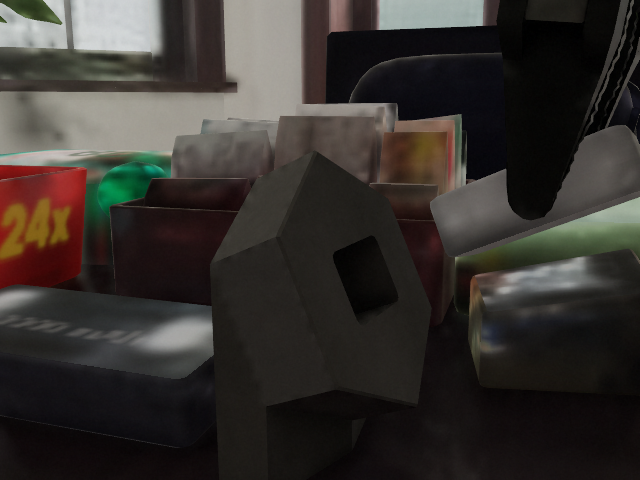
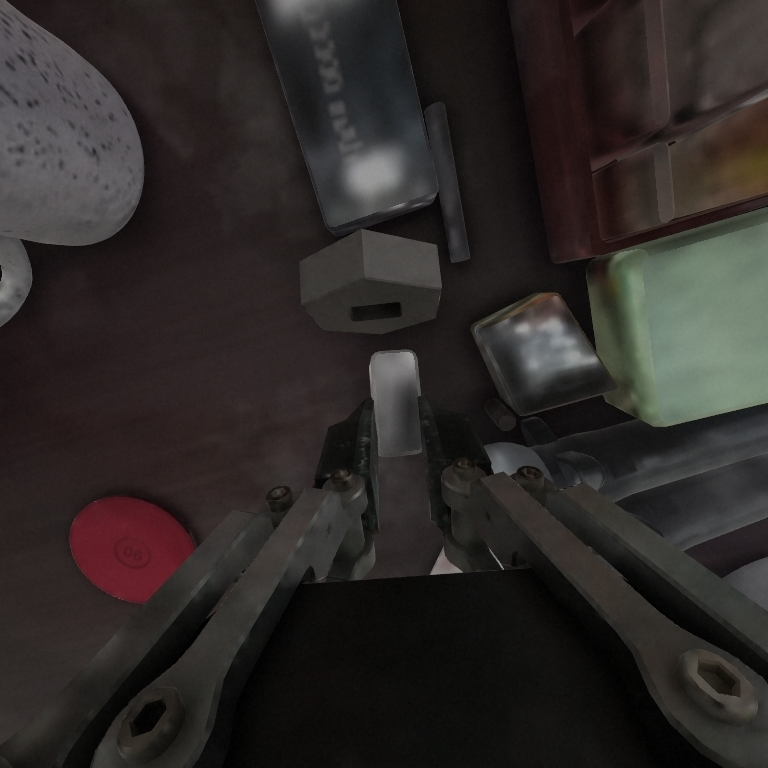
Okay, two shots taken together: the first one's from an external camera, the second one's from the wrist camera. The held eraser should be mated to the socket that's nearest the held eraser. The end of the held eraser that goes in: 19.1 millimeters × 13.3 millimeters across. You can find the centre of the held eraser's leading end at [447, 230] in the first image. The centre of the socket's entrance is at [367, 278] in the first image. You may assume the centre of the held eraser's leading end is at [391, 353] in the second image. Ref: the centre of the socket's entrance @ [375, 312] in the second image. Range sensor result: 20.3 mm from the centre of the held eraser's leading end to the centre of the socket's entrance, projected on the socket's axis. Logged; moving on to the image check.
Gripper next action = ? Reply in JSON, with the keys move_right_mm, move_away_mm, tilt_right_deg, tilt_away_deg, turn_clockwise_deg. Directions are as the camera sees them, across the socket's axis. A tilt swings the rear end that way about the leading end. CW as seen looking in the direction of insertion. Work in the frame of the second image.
{"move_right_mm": -5.7, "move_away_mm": 4.1, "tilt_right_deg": 0, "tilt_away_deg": 1, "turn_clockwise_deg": -10}
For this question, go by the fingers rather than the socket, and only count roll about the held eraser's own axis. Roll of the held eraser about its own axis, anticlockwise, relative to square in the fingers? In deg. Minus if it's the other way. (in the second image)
-8
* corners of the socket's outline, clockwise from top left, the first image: [330, 253], [374, 233], [400, 299], [360, 328]
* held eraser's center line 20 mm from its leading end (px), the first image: [533, 198]
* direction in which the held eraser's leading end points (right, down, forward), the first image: [-0.79, 0.33, 0.52]
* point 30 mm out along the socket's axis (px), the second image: [380, 379]
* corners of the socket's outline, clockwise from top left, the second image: [345, 307], [400, 301], [402, 316], [352, 322]
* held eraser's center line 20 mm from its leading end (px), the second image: [396, 400]
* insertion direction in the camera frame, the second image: [-0.08, -0.98, 0.16]
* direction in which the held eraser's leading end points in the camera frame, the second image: [-0.08, -0.98, 0.18]
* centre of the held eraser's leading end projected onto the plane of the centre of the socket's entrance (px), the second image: [387, 307]
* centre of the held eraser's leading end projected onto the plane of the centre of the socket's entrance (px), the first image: [372, 257]
